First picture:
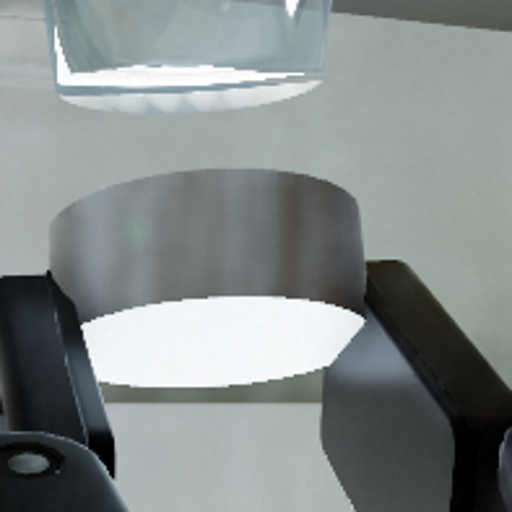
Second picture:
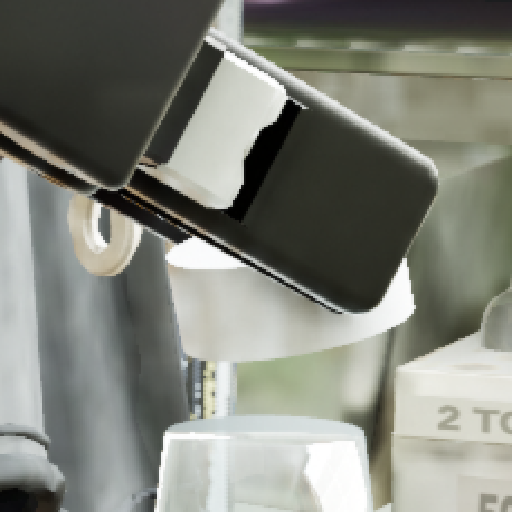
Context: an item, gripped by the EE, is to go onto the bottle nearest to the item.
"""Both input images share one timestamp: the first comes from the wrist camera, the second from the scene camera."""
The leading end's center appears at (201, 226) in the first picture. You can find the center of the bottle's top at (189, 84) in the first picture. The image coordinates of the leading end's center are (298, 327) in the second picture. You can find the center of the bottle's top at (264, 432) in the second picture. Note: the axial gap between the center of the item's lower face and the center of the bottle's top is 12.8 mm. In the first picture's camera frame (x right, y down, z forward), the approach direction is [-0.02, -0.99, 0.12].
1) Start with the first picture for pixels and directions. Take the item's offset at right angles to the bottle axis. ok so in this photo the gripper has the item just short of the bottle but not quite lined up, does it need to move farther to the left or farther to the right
farther to the left

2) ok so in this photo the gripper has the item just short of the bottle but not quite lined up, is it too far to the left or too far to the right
too far to the right

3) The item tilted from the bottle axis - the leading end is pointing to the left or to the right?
Left

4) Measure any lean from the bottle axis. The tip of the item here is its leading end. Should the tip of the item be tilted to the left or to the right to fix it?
The tip should be tilted to the right.

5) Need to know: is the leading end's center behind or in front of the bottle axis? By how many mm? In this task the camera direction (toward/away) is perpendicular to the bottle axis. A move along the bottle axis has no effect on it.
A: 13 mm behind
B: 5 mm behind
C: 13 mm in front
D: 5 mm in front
B

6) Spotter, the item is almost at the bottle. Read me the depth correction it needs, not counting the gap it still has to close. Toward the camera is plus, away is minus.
+5 mm

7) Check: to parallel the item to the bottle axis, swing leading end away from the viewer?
No

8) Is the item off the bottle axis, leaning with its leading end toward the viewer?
No
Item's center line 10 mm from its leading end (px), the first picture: (208, 325)
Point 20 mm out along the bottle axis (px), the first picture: (197, 294)
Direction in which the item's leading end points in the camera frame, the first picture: [-0.01, -0.95, 0.31]
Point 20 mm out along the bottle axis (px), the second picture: (265, 275)
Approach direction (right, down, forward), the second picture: [-0.01, 1.00, 0.10]
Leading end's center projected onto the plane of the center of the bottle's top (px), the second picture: (298, 427)
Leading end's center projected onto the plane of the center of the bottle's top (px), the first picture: (196, 96)
